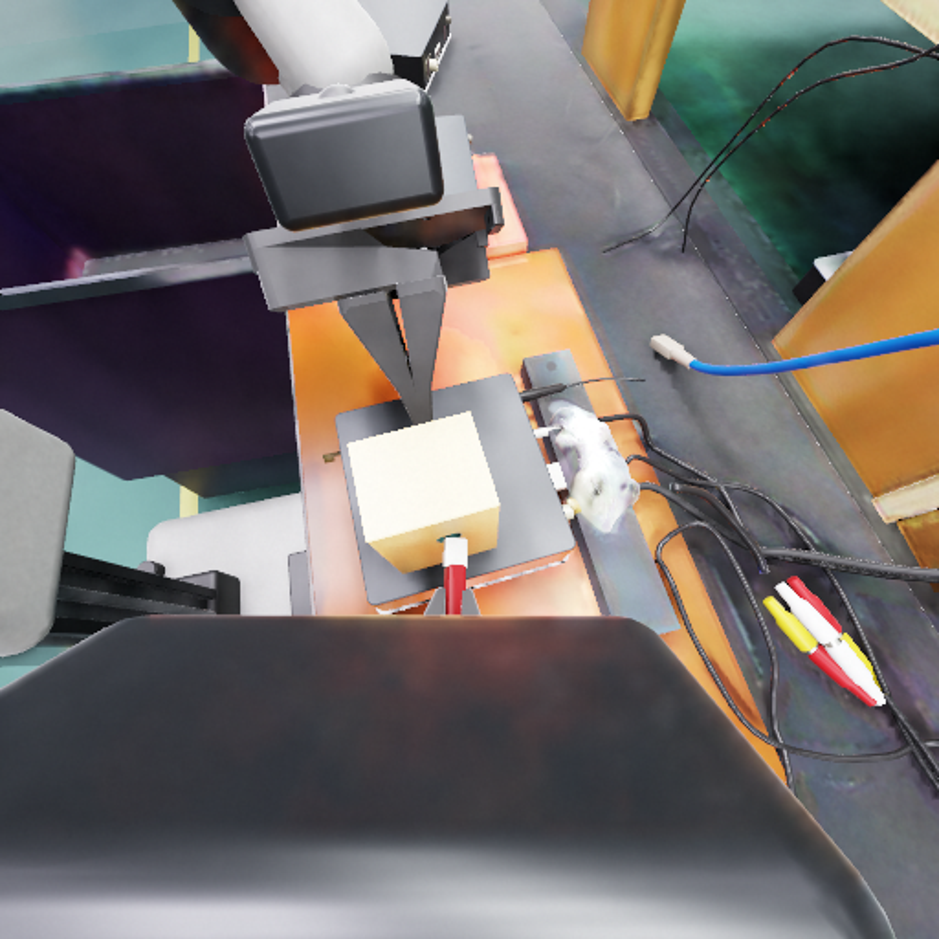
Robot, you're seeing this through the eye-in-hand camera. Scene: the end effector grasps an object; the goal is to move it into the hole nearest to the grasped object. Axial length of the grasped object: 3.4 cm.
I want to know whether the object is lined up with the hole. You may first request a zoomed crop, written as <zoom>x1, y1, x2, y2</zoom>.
<zoom>370, 470, 560, 660</zoom>
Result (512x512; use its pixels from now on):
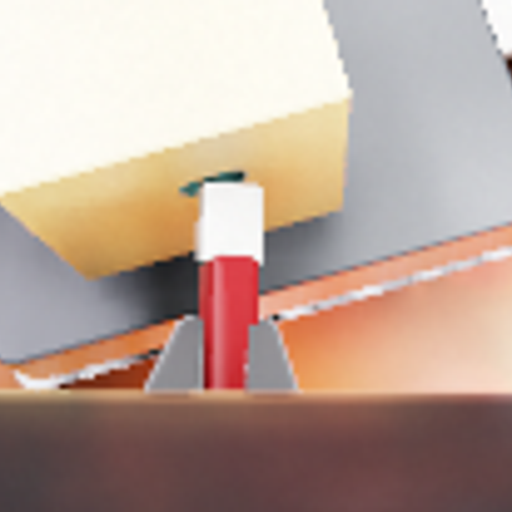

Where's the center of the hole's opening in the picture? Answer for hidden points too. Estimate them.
(213, 183)

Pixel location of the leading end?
(230, 186)

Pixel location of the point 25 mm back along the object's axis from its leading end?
(227, 377)

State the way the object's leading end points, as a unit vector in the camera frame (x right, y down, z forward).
[0.00, -0.92, 0.39]

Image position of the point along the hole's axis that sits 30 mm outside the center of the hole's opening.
(270, 393)

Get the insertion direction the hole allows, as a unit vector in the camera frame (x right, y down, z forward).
[-0.27, -0.89, 0.38]

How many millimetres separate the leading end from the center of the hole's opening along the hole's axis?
3.2 mm

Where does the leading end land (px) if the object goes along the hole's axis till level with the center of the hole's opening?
(224, 164)

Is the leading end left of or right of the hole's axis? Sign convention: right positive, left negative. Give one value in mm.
+2.1

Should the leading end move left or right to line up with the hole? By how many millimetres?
Left, 2.1 mm

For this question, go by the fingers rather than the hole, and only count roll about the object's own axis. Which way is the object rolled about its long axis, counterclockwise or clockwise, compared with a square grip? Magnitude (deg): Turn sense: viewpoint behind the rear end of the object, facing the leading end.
Can't tell exactly from this view: somewhere between 43.0° clockwise and 4.0° clockwise. I'd look again from closer, or from another side.

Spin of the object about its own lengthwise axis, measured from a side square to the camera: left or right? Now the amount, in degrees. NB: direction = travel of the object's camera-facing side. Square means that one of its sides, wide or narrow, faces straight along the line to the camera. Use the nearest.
Can't tell exactly from this view: probably between 1.0° left and 38.0° right. A closer look or another angle would help.

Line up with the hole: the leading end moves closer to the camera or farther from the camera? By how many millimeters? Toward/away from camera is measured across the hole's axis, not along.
Hard to tell from this view: somewhere between 2.0 mm farther and 14.0 mm farther. I'd look again from closer, or from another side.

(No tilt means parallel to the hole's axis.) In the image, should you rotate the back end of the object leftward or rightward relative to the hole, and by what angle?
Rightward, 15.7°

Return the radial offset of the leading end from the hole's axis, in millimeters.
8.4 mm
